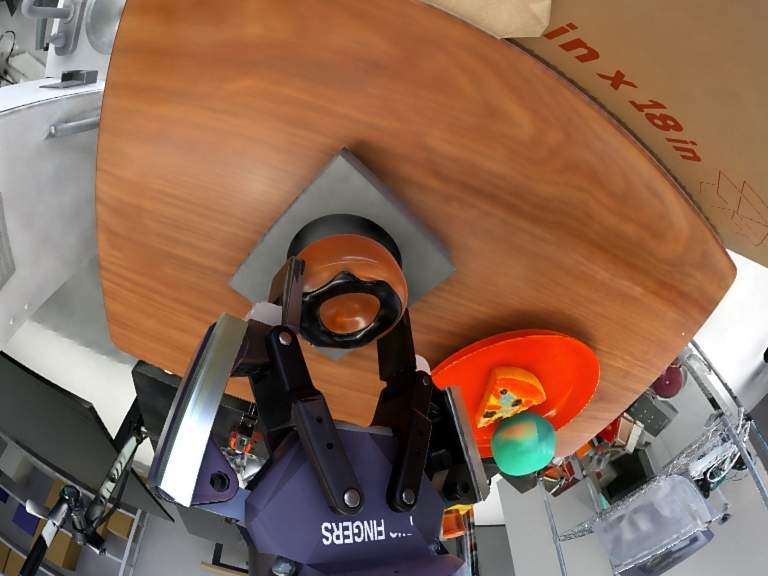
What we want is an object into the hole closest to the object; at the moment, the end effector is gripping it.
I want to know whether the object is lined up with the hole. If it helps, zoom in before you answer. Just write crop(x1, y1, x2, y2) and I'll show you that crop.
crop(240, 160, 460, 380)
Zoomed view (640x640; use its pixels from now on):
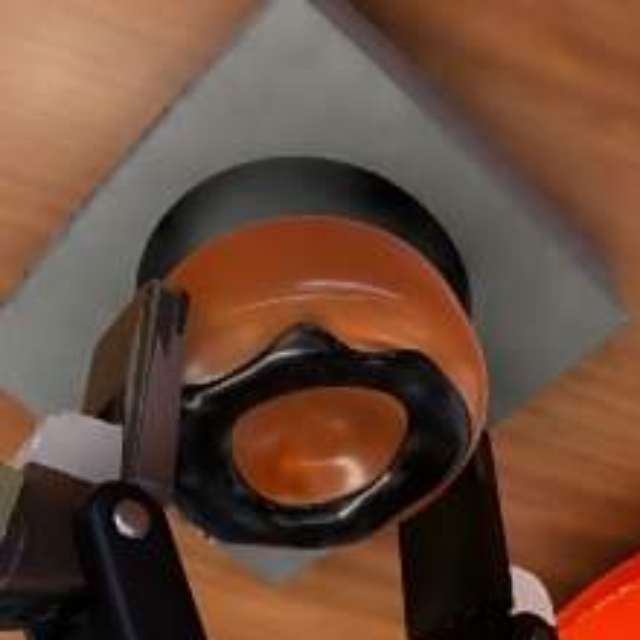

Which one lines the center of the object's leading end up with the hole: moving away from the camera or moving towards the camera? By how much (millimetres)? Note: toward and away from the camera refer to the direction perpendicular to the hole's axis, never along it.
0 mm

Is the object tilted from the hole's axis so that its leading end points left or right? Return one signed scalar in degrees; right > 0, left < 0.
-14

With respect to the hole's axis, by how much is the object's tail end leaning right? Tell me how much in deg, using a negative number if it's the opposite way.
14

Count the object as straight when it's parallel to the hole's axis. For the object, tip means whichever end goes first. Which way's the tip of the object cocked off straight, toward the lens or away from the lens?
Toward

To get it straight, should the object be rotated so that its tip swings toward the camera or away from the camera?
Away from the camera
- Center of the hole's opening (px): [301, 317]
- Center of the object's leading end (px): [295, 353]
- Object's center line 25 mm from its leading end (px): [319, 448]
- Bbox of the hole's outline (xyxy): [135, 155, 471, 452]
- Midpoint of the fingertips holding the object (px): [303, 368]
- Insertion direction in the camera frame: [-0.01, -0.55, 0.84]
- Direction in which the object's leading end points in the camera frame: [-0.24, -0.62, 0.75]
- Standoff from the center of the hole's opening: 13 mm
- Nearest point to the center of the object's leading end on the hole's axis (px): [294, 353]
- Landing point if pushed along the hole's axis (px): [302, 316]
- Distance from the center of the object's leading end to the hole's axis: 0 mm
